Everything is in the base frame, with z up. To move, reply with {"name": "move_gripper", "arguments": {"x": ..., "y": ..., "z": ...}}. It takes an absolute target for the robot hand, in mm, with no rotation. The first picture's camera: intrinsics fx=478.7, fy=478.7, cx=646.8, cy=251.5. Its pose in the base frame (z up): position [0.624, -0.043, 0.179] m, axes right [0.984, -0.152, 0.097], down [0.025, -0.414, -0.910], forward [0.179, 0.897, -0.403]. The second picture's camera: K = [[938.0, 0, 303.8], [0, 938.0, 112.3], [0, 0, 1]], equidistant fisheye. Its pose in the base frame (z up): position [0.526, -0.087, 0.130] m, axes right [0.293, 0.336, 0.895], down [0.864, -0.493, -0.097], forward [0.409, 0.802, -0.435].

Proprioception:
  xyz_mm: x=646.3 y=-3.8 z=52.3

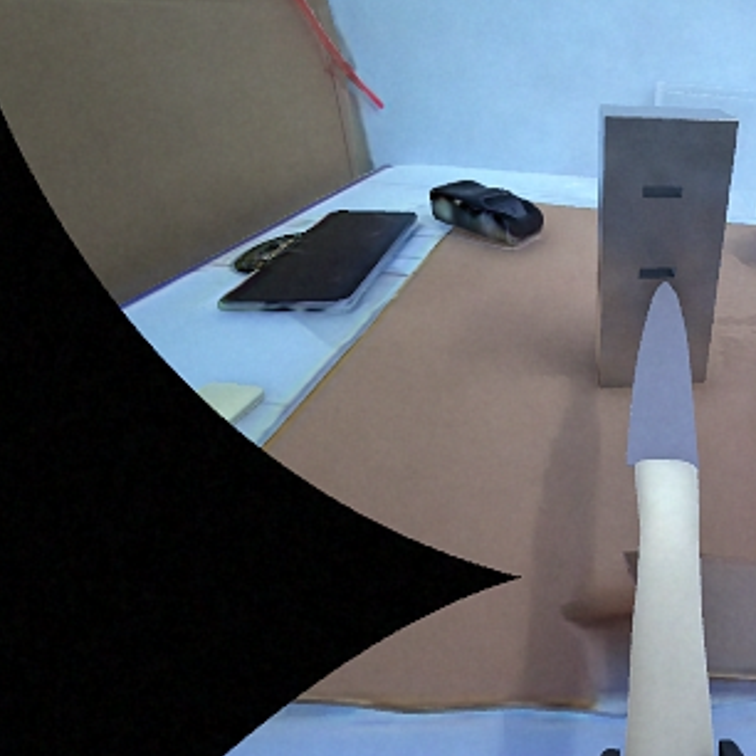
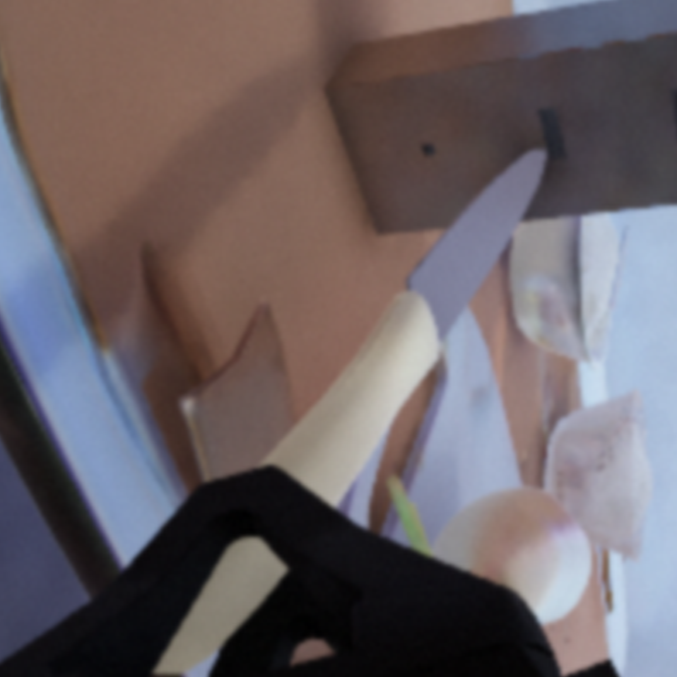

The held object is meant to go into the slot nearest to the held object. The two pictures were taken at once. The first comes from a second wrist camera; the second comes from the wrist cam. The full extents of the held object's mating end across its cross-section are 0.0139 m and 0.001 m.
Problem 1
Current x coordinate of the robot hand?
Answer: 646.3
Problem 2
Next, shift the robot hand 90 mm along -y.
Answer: {"name": "move_gripper", "arguments": {"x": 646.3, "y": -93.8, "z": 52.3}}
